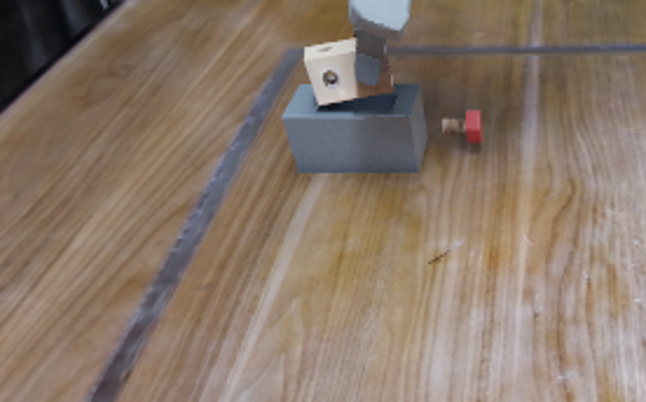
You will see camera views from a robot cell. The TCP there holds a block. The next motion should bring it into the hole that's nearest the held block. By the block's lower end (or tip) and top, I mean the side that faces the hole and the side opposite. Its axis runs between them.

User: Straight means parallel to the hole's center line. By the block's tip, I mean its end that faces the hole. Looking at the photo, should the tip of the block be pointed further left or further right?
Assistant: It should be pointed further left.
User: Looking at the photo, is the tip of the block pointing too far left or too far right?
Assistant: It's pointing too far right.
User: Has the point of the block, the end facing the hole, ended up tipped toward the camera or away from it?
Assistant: Toward the camera
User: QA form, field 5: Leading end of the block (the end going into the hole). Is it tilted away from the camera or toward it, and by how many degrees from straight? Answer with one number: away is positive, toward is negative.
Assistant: -4°
